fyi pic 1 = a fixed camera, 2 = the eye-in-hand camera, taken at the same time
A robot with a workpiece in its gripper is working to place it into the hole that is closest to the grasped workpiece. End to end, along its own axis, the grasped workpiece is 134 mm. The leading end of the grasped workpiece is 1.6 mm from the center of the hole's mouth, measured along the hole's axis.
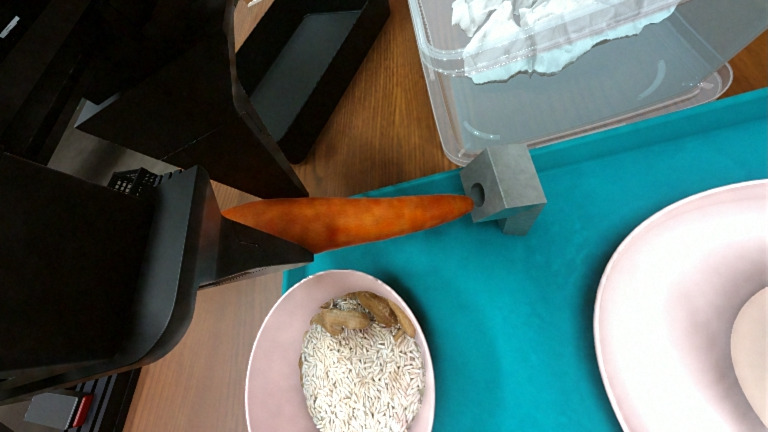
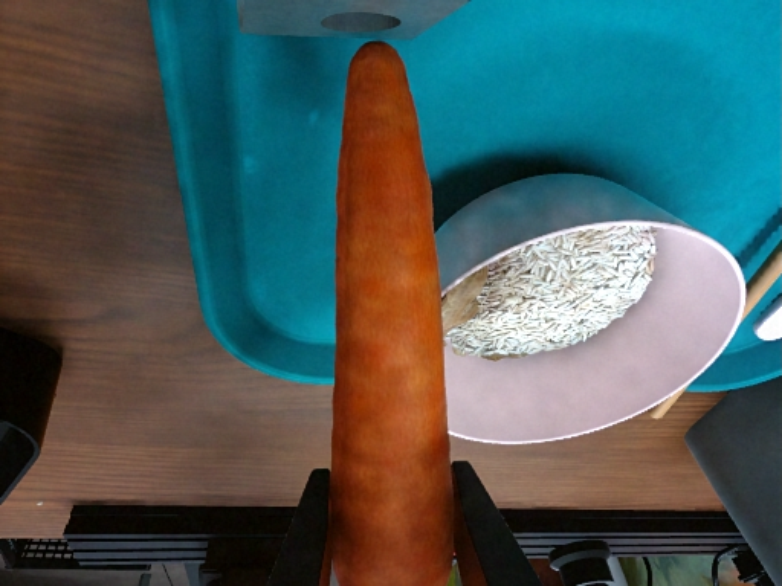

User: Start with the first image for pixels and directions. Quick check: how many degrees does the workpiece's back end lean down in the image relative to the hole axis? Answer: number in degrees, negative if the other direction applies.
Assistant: 0
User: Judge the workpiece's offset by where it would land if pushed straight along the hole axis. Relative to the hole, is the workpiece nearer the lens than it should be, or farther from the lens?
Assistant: Farther
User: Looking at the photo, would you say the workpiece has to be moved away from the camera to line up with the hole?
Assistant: No
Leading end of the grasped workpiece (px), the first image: (473,203)
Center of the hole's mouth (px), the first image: (477,195)
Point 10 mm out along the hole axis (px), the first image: (461,197)
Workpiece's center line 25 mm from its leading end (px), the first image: (432,209)
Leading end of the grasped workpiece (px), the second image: (376,39)
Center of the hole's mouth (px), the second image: (361,22)
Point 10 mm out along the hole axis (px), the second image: (363,86)
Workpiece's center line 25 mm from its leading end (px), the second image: (380,181)
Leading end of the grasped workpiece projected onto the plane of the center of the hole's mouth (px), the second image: (375,29)
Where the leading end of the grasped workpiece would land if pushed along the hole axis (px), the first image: (475,203)
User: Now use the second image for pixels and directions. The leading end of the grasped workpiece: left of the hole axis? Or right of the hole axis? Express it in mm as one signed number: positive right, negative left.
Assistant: 3
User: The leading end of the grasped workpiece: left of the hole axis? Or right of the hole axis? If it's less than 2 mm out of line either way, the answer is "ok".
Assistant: Right
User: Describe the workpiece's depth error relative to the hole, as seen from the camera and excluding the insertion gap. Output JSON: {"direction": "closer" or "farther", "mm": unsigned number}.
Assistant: {"direction": "farther", "mm": 5}
